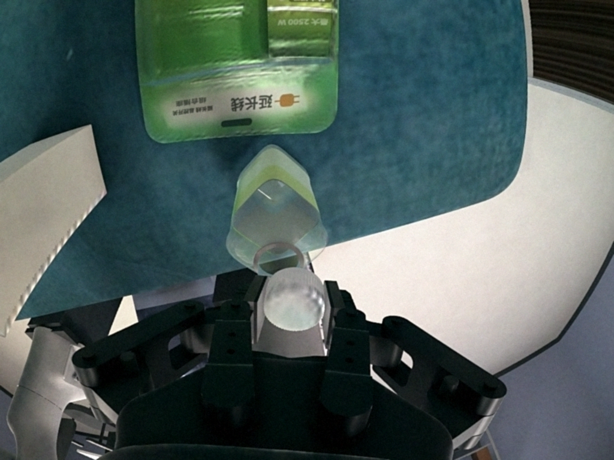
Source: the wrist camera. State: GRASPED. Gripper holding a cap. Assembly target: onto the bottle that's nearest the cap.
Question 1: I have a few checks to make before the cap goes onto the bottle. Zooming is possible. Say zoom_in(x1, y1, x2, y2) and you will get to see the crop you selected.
zoom_in(220, 200, 370, 350)
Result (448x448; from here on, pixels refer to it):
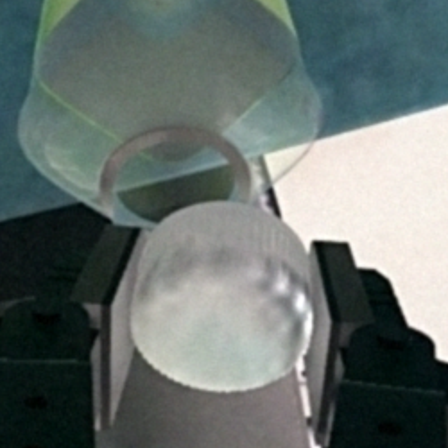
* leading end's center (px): [225, 269]
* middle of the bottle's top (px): [175, 190]
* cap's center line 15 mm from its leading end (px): [220, 323]
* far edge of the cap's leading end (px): [229, 331]
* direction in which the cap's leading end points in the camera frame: [0.02, -0.45, 0.89]
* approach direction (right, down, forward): [-0.13, -0.56, 0.82]
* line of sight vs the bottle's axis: 41 degrees
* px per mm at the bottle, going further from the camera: 3.6
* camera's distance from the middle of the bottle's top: 17.7 cm
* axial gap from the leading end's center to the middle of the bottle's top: 23.5 mm
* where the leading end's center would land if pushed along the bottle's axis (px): [214, 188]

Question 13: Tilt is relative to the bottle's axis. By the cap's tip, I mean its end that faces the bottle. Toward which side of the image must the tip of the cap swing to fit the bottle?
Left

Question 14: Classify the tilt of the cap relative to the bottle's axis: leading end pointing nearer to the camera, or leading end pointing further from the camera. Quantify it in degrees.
further, 8 degrees

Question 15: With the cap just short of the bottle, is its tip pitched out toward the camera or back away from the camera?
Back away from the camera

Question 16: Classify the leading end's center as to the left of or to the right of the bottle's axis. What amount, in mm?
right, 8.1 mm

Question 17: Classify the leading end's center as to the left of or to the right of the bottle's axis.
right
